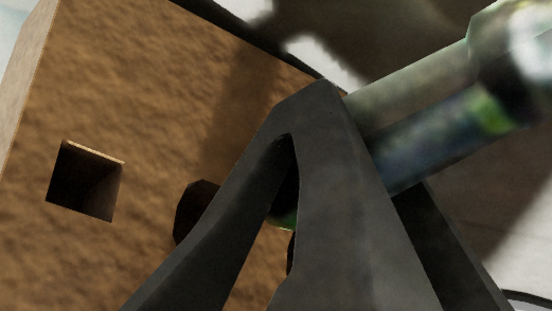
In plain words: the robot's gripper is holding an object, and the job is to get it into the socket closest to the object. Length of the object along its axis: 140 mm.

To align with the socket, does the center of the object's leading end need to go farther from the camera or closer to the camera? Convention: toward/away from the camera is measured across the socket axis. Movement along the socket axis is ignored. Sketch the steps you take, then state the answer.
Leading end at (271, 198), socket at (214, 226)
Gap along the axis ≈ 24.3 mm
Pushed straight in, it lands at (210, 230)
Its miss has a component of 5.5 px closer to the camera
Scale that way ≈ 3.31 px/mm
Offset = 5.5 / 3.31 = 1.7 mm
So: farther

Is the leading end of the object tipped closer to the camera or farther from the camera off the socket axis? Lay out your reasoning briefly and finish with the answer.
If it were straight, the object would be seen about 43° from end-on
It's seen about 53° from end-on
Its tail end leans 53 - 43 = 10° farther from the camera, so its leading end points closer to the camera
So: closer

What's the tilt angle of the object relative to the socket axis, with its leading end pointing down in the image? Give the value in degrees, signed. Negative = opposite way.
+1
